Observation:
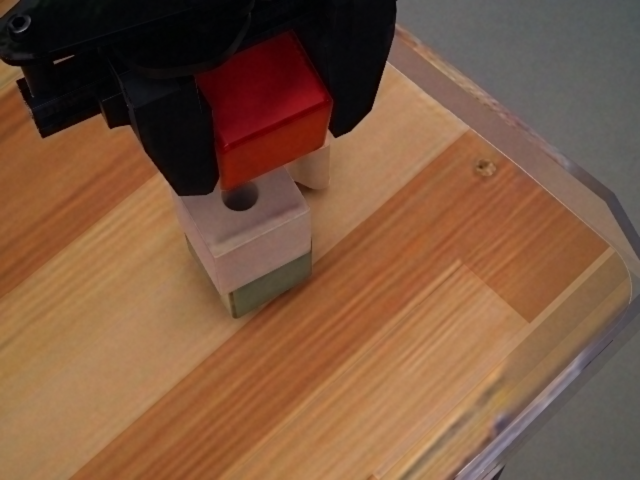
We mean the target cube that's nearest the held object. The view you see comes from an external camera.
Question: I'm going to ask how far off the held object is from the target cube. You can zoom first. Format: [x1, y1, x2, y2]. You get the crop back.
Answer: [50, 0, 440, 390]
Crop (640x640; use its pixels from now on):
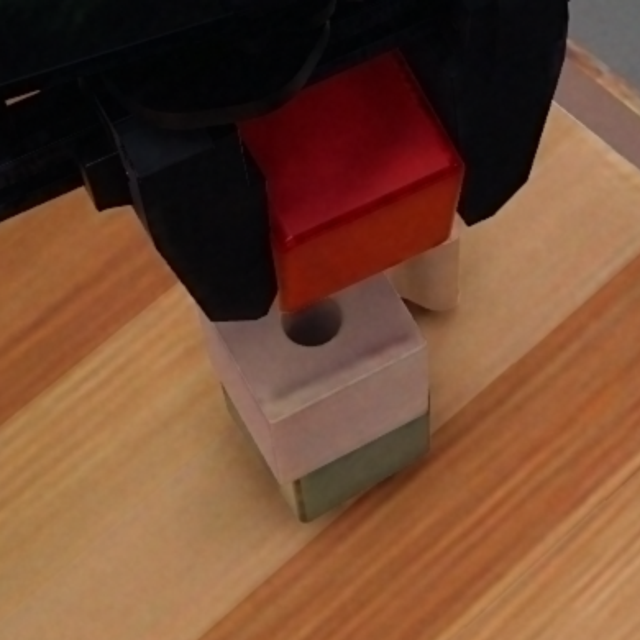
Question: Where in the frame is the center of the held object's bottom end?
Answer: [323, 197]
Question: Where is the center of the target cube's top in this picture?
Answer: [309, 314]
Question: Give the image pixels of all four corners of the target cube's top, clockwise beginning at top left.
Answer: [188, 285], [347, 208], [431, 342], [268, 425]
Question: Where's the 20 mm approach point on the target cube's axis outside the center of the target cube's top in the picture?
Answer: [301, 257]
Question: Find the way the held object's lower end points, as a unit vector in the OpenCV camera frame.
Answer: [-0.08, 0.30, 0.95]
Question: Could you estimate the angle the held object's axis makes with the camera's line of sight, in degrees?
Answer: 23 degrees
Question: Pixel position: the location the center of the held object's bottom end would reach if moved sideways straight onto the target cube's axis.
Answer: [295, 214]
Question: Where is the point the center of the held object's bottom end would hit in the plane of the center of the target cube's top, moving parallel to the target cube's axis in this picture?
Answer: [334, 298]
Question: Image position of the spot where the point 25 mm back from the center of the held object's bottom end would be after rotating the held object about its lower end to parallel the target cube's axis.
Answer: [313, 108]
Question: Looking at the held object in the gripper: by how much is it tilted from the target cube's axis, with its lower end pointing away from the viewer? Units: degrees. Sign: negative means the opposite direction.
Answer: 8
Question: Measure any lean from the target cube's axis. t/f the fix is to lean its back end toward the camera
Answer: false
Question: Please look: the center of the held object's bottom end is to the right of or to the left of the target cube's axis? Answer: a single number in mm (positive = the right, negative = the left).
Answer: 4.6
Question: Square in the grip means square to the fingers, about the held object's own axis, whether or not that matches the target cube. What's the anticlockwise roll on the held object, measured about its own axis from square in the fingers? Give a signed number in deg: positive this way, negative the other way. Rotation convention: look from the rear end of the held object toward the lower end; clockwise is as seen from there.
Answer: 0
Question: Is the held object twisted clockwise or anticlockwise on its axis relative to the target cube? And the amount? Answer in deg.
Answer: Clockwise, 1 degree
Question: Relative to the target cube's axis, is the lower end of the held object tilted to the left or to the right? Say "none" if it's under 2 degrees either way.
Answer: Left
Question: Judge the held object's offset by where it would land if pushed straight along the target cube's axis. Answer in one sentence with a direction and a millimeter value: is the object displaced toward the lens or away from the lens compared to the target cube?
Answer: It is displaced 2.4 mm away from the lens.
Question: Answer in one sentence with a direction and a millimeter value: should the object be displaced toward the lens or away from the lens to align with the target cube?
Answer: It should be displaced 2.4 mm toward the lens.
